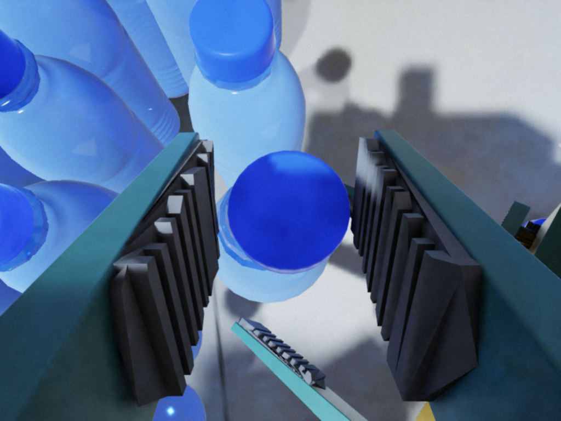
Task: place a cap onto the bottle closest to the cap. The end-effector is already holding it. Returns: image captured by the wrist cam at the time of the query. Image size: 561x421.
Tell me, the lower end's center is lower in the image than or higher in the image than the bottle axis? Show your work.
Lower end at [288, 217], bottle at [260, 214]
Gap along the axis ≈ 9.6 mm
Pushed straight on, it lands at [287, 223]
Its miss has a component of 9.4 px toward the bottom of the picture
Scale that way ≈ 3.39 px/mm
Offset = 9.4 / 3.39 = 2.8 mm
Answer: Lower

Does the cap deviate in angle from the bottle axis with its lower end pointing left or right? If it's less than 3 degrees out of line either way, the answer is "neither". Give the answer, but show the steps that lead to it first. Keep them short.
Lower end at [288, 217]
10 mm back along its center line: [288, 209]
If it were straight, that would be at [288, 210]
The difference has a component of 0.2 px left
At about 4.25 px/mm, that's 0.2 / 4.25 = 0.0 mm
Its top leans asin(0.0 / 10) = 0° that way
Answer: neither

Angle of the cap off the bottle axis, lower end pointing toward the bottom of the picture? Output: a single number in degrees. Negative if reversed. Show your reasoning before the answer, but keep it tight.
Lower end at [288, 217]
10 mm back along its center line: [288, 209]
If it were straight, that would be at [288, 210]
The difference has a component of 0.6 px toward the top of the picture
At about 4.17 px/mm, that's 0.6 / 4.17 = 0.1 mm
Its top leans asin(0.1 / 10) = 1° that way, so its lower end points toward the bottom of the picture
Answer: +1
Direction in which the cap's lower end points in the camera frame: [0.01, 0.21, 0.98]
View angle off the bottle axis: 11 degrees
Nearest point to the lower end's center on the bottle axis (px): [258, 207]
